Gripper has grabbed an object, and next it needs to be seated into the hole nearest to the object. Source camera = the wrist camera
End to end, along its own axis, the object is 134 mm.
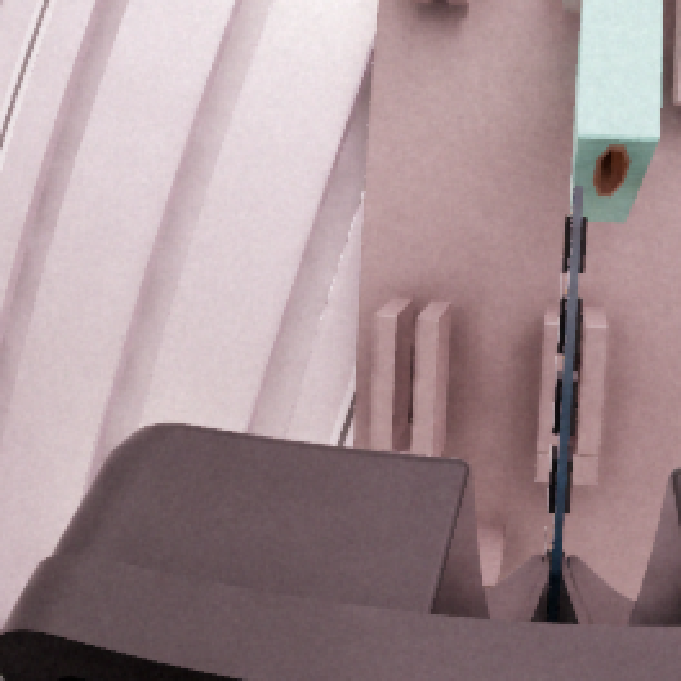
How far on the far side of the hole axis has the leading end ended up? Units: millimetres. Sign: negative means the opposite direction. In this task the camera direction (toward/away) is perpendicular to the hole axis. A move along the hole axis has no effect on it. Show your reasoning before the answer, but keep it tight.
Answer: Leading end at (577, 192), hole at (610, 173)
Gap along the axis ≈ 3.2 mm
Pushed straight in, it lands at (578, 173)
Its miss has a component of 0.8 px away from the camera
Scale that way ≈ 1.35 px/mm
Offset = 0.8 / 1.35 = 0.6 mm
Final answer: 0.6
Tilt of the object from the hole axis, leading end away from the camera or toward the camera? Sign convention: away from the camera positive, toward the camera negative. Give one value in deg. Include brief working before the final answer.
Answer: If it were straight, the object would be seen about 78° from end-on
It's seen about 87° from end-on
Its tail end leans 87 - 78 = 9° away from the camera, so its leading end points toward the camera
Final answer: -9
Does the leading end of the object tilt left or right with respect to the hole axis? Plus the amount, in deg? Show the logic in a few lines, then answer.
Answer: Leading end at (577, 192)
50 mm back along its center line: (560, 489)
If it were straight, that would be at (561, 496)
The difference has a component of 2.4 px left
At about 6.26 px/mm, that's 2.4 / 6.26 = 0.4 mm
Its tail end leans asin(0.4 / 50) = 0° that way
Final answer: 0°
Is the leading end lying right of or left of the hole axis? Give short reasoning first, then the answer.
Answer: Leading end at (577, 192), hole at (610, 173)
Gap along the axis ≈ 3.2 mm
Pushed straight in, it lands at (578, 173)
Its miss has a component of 32.0 px left
Scale that way ≈ 6.05 px/mm
Offset = 32.0 / 6.05 = 5.3 mm
Final answer: Left
